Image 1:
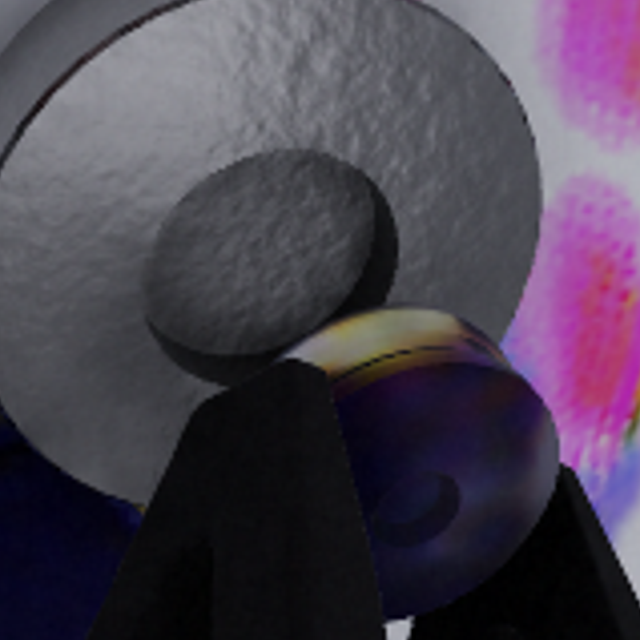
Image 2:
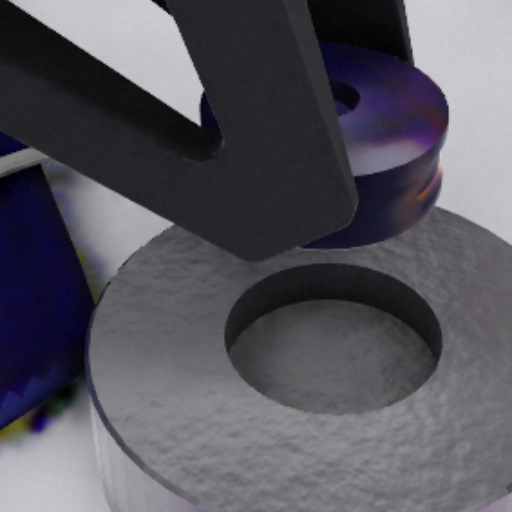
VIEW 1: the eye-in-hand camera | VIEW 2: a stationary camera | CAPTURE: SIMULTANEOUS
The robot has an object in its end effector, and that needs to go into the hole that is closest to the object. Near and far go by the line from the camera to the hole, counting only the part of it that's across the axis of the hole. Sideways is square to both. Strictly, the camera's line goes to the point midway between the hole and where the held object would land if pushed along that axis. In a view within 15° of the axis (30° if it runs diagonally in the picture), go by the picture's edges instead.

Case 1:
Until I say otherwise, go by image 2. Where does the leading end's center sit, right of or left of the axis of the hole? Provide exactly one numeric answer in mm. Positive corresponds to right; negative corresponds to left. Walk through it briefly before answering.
Leading end at (321, 181), hole at (333, 334)
Gap along the axis ≈ 25.5 mm
Pushed straight in, it lands at (315, 340)
Its miss has a component of 17.2 px left
Scale that way ≈ 7.73 px/mm
Offset = 17.2 / 7.73 = 2.2 mm
Answer: -2.2
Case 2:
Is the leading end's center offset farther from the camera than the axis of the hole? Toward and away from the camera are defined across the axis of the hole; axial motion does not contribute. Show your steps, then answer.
Image 2: leading end at (321, 181), hole at (333, 334)
Image 1: leading end at (369, 432), hole at (274, 274)
Let g be the gap along the axis, d the offset away from image 2's camera, and s the offset to the right in image 2
s ≈ -2.2 mm
In image 2 it looks 17.5 mm out along the axis: 0.72 g + 0.69 d + 0.01 s = 17.5
In image 1 it looks 16.6 mm out along the axis: 0.57 g - 0.62 d - 0.54 s = 16.6
Solving: g = 25.6 mm, d = -1.3 mm
Answer: No
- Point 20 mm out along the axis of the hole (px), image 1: (343, 377)
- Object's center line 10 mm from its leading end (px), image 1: (410, 500)
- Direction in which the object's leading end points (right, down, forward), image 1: [-0.26, -0.47, 0.84]
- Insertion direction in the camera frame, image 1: [-0.29, -0.47, 0.83]
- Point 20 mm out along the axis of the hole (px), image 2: (339, 212)
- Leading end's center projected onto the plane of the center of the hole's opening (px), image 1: (278, 294)
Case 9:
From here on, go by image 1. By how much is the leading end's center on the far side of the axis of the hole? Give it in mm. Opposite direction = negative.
2.5
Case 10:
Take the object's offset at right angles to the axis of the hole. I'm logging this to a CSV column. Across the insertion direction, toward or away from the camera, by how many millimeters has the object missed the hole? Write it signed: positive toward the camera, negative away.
-2.5
